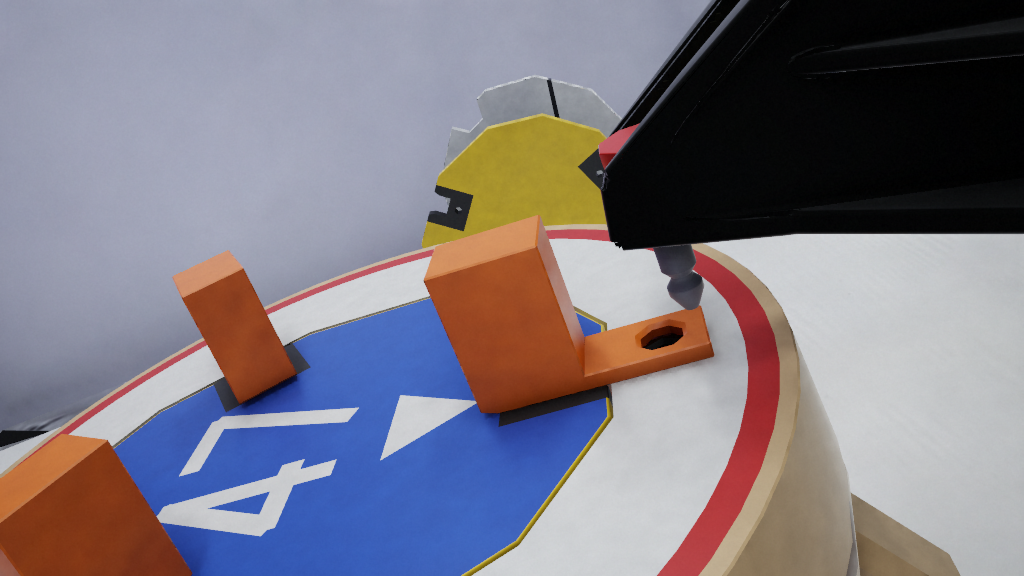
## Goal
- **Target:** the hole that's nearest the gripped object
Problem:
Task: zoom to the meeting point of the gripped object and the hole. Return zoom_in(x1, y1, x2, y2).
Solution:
zoom_in(600, 220, 820, 440)
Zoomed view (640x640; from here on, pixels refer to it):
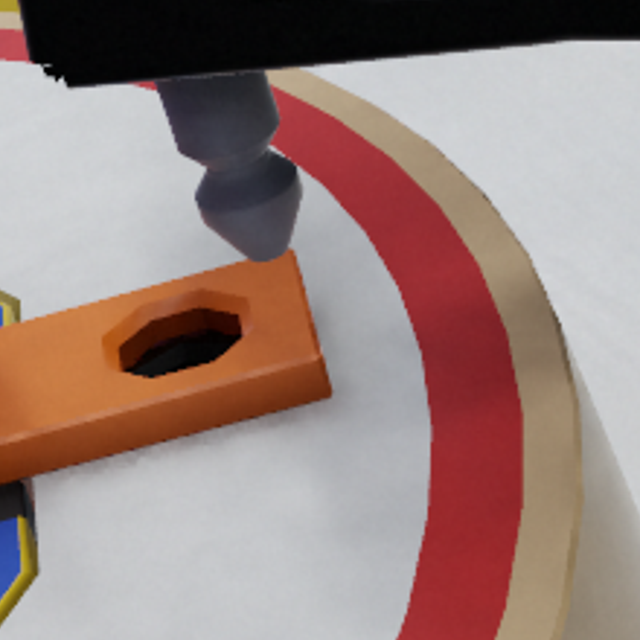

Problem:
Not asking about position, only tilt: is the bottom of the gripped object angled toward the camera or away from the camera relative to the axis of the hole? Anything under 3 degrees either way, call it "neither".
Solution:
neither

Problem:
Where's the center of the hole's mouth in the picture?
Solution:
(177, 334)

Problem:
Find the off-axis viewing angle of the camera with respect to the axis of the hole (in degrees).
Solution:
62 degrees

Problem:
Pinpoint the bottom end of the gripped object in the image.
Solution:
(269, 254)

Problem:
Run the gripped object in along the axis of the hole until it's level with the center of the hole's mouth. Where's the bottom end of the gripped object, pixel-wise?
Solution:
(295, 338)

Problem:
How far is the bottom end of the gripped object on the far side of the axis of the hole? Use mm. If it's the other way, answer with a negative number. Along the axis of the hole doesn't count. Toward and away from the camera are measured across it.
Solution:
-5

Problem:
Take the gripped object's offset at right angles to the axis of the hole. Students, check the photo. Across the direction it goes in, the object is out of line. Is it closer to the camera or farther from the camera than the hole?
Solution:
Closer

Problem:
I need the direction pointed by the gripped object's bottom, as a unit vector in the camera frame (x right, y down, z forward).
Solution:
[0.36, 0.85, 0.39]
